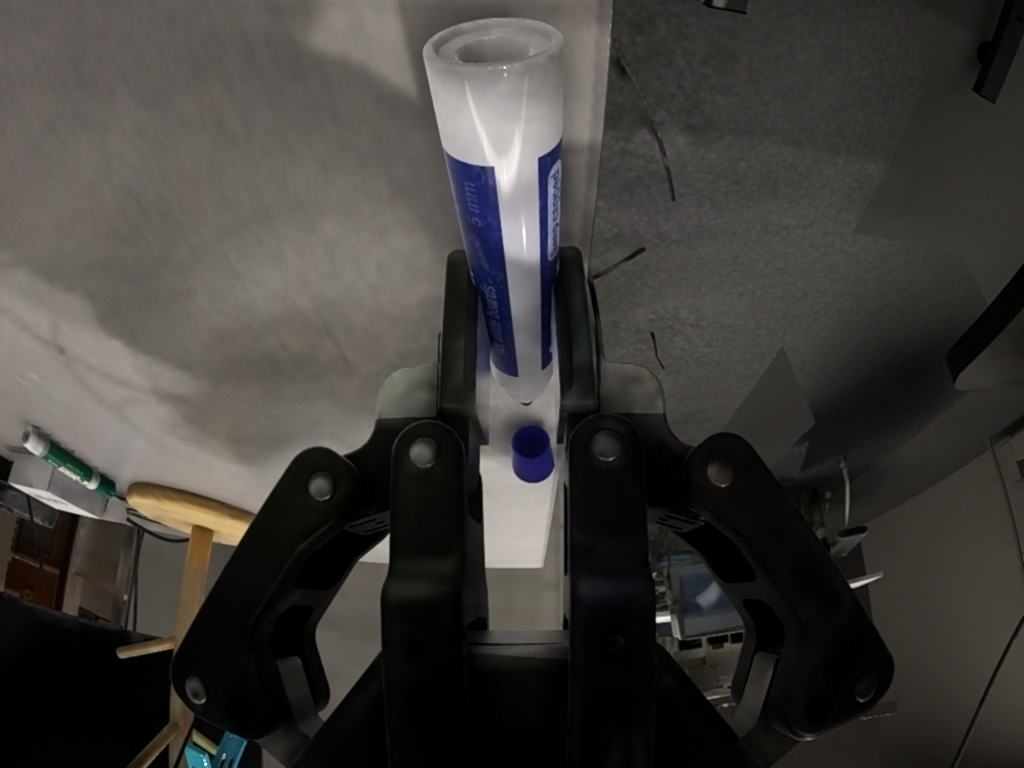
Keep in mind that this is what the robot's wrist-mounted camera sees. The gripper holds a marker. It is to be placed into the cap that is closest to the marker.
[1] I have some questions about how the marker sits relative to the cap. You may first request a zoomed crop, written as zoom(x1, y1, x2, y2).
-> zoom(450, 340, 660, 550)
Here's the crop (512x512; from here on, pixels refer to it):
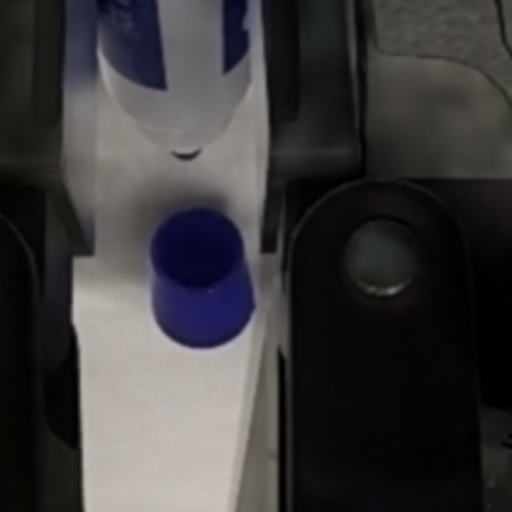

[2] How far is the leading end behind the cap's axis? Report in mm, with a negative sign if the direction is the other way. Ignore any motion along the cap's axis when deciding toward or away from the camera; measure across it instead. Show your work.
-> Leading end at (187, 151), cap at (197, 249)
Gap along the axis ≈ 38.2 mm
Pushed straight in, it lands at (200, 267)
Its miss has a component of 17.9 px toward the viewer
Scale that way ≈ 5.63 px/mm
Offset = 17.9 / 5.63 = 3.2 mm
Final answer: -3.2

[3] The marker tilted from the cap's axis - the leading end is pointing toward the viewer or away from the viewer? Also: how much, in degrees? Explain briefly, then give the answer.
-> Leading end at (187, 151)
30 mm back along its center line: (178, 41)
If it were straight, that would be at (172, 17)
The difference has a component of 23.9 px toward the viewer
At about 7.48 px/mm, that's 23.9 / 7.48 = 3.2 mm
Its back end leans asin(3.2 / 30) = 6° that way, so its leading end points away from the viewer
Final answer: away, 6°

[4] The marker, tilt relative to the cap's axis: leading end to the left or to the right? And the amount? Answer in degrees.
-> left, 1°
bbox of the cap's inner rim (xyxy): [156, 212, 238, 286]
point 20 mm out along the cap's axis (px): (190, 193)
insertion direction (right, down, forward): [0.08, 0.52, 0.85]
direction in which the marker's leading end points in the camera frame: [0.06, 0.43, 0.90]
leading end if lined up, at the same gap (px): (183, 130)
